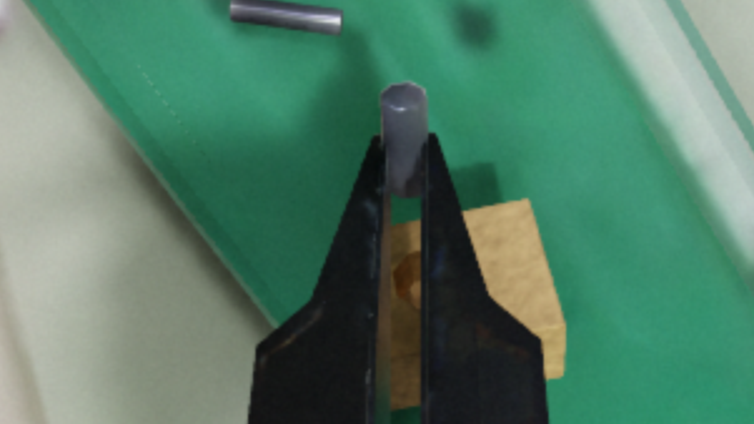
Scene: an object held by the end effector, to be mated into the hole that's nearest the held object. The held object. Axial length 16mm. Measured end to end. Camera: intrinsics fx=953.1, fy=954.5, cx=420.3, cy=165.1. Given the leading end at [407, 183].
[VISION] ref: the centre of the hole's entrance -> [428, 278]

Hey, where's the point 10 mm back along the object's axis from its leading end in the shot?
[404, 129]
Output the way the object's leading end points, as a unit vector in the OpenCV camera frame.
[0.02, 0.68, 0.73]
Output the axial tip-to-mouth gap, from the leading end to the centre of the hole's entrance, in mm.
29
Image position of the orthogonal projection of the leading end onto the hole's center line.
[408, 167]
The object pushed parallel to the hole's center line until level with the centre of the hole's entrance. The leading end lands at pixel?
[428, 293]
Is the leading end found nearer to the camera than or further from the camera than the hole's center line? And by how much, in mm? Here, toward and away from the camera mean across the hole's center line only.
3 mm nearer
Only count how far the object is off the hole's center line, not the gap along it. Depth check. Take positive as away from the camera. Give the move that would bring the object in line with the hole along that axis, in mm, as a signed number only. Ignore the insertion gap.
+3
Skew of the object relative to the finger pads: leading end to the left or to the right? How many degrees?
1° left
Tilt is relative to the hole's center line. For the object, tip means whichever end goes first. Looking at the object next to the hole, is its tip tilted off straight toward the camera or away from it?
Its tip is tilted off toward the camera.
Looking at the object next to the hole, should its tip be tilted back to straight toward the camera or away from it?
Its tip should be tilted back away from the camera.
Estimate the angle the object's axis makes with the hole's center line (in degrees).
7
